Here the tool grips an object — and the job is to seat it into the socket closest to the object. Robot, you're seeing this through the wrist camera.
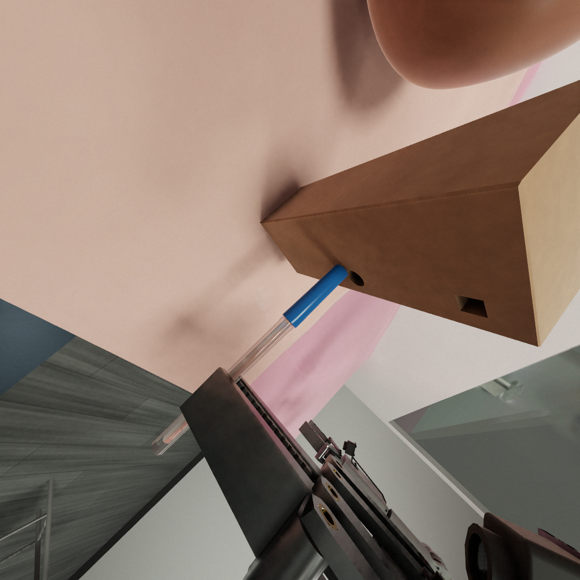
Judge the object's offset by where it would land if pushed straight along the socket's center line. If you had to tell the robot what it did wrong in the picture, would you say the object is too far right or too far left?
I'd say it's too far left.
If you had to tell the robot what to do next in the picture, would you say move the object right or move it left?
I'd say move it right.
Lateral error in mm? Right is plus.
-8.2 mm
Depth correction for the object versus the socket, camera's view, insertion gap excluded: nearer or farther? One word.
nearer
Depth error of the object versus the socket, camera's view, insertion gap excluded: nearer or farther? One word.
farther
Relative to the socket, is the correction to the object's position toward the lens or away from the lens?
Toward the lens
